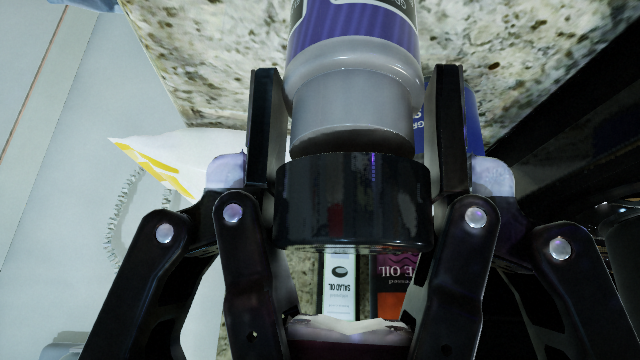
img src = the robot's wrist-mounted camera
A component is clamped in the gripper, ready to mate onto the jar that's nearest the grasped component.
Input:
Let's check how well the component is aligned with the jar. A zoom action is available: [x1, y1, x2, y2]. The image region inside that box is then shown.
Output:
[240, 100, 450, 310]
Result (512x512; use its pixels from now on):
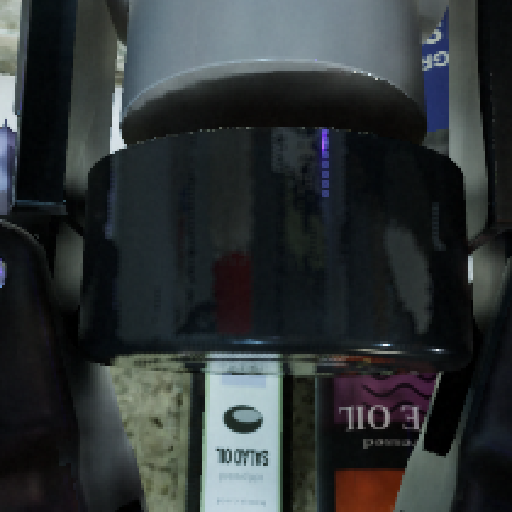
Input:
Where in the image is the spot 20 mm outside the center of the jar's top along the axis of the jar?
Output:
(269, 292)
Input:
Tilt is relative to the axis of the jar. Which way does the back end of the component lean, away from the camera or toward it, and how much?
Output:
Away from the camera, 8 degrees.
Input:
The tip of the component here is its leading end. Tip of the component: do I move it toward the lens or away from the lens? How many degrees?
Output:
Away from the lens, 8°
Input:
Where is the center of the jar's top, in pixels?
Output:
(270, 140)
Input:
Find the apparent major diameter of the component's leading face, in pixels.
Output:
376 px
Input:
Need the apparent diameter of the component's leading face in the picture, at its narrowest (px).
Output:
102 px
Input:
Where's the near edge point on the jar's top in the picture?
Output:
(271, 60)
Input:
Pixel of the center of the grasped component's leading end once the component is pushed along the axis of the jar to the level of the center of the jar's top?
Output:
(272, 132)
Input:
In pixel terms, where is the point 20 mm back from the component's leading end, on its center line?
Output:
(271, 353)
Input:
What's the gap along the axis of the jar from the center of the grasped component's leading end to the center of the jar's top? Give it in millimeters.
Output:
7.4 mm
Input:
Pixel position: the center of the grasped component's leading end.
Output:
(271, 187)
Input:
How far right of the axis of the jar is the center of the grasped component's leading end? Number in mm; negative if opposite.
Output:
0.1
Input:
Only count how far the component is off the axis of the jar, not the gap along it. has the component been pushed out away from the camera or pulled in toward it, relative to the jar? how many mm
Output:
pulled in toward the camera, 2.3 mm
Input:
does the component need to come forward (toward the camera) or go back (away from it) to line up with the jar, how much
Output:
back, 2.3 mm
